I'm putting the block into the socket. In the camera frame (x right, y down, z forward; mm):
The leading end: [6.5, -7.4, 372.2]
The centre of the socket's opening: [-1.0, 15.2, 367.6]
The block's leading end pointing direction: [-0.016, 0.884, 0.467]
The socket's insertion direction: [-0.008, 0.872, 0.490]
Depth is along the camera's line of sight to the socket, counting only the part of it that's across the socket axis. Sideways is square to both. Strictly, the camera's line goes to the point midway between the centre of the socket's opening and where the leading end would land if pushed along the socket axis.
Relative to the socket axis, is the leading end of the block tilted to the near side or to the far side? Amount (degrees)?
2 degrees to the near side
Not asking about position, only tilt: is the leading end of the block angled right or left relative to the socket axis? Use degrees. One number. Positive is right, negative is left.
0
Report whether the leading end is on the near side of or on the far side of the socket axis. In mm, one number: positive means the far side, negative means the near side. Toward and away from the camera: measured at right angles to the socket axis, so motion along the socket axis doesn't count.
15
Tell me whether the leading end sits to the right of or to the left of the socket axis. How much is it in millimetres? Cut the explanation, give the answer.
7 mm right
